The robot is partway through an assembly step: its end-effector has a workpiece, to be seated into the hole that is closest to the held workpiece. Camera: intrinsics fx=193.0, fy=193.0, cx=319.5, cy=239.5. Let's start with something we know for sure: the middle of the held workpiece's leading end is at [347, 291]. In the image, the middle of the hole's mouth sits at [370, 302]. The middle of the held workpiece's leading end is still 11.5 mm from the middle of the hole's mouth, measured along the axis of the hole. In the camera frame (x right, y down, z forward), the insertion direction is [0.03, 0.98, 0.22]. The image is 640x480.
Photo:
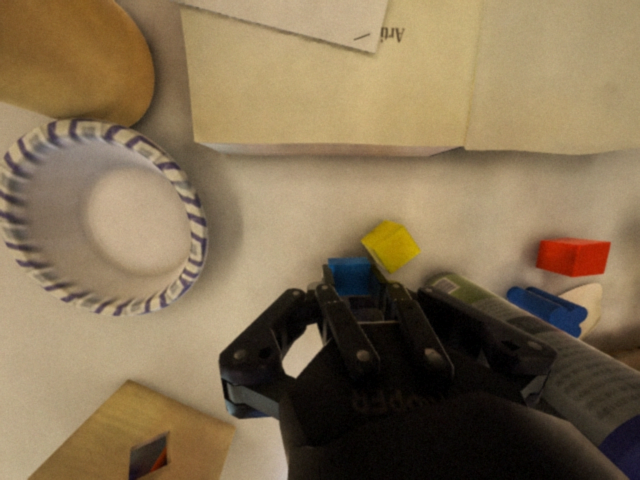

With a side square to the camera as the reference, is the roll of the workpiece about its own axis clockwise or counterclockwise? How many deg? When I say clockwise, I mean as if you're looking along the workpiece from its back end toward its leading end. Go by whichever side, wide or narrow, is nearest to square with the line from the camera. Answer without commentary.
9° counterclockwise
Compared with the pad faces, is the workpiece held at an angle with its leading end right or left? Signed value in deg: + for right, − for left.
2
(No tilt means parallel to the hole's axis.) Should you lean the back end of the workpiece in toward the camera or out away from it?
away
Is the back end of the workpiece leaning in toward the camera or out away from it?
toward
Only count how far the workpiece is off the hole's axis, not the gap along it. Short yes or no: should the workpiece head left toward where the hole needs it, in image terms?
No
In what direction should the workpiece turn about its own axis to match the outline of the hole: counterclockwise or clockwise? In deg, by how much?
1° counterclockwise
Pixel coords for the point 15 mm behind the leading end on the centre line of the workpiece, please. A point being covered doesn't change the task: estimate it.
[348, 275]
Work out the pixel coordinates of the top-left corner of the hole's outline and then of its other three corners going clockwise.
[348, 297], [387, 295], [396, 307], [351, 309]
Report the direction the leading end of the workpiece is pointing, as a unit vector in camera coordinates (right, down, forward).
[0.03, 0.96, 0.28]
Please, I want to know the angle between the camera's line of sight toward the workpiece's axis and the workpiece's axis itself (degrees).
59
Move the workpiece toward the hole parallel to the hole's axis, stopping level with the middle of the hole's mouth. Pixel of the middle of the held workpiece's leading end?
[347, 302]
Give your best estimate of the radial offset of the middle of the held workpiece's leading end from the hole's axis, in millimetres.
21.0
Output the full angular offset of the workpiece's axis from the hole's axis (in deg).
4
